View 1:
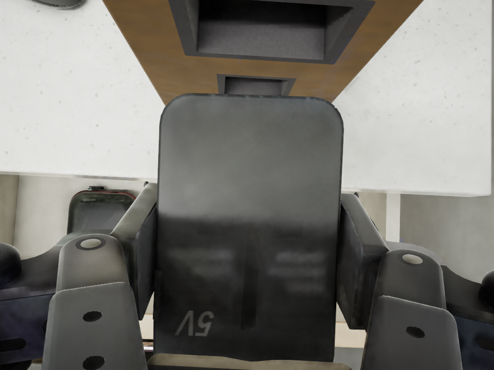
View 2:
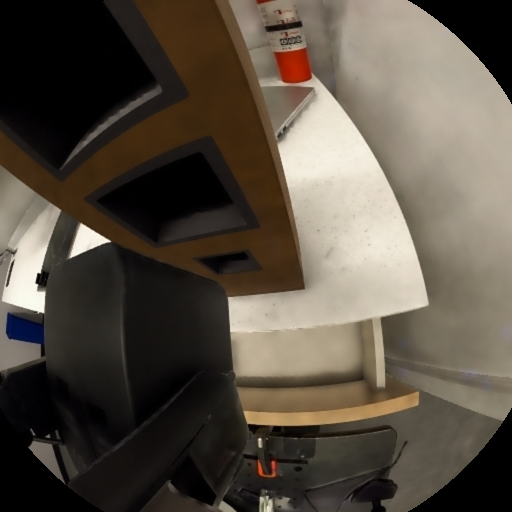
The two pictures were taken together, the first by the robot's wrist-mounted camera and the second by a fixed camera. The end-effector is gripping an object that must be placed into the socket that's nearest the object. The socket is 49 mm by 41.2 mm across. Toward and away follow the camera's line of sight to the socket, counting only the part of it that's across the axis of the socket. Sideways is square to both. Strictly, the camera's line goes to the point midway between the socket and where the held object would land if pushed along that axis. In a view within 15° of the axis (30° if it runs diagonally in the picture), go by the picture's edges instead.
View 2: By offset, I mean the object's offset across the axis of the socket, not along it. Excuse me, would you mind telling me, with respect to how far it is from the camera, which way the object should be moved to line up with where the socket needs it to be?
Farther from the camera

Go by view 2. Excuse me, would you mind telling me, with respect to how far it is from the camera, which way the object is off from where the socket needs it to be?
Too near the camera

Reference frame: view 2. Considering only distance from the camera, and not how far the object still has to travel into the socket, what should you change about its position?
Move it farther from the camera

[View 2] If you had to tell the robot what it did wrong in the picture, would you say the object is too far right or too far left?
I'd say it's too far left.

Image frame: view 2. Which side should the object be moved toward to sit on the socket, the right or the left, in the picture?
right

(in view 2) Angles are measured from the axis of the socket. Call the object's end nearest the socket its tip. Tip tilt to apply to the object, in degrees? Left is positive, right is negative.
-4.9°

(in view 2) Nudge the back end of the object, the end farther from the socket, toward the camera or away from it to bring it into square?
Toward the camera

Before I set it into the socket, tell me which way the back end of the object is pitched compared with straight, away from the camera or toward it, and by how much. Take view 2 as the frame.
Away from the camera by 3.7°
